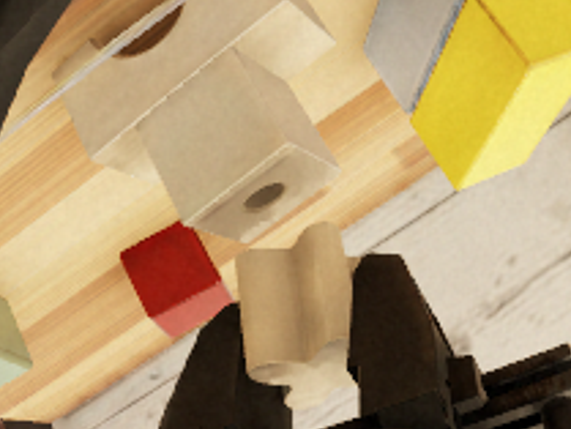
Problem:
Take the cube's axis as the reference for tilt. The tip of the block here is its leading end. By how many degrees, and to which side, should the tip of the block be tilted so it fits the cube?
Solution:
17° to the left
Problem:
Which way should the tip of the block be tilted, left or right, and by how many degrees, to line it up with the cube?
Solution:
Left, 17 degrees
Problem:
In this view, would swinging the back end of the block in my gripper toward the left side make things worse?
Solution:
Yes
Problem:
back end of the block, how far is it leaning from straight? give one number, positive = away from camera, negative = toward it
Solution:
-17°
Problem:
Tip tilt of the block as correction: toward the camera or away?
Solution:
As correction, the tip should be tilted 17° toward the camera.
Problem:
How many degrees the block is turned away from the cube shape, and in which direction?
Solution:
6° clockwise
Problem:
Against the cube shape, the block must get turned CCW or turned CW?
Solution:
CCW
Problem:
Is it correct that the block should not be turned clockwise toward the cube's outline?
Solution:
Yes
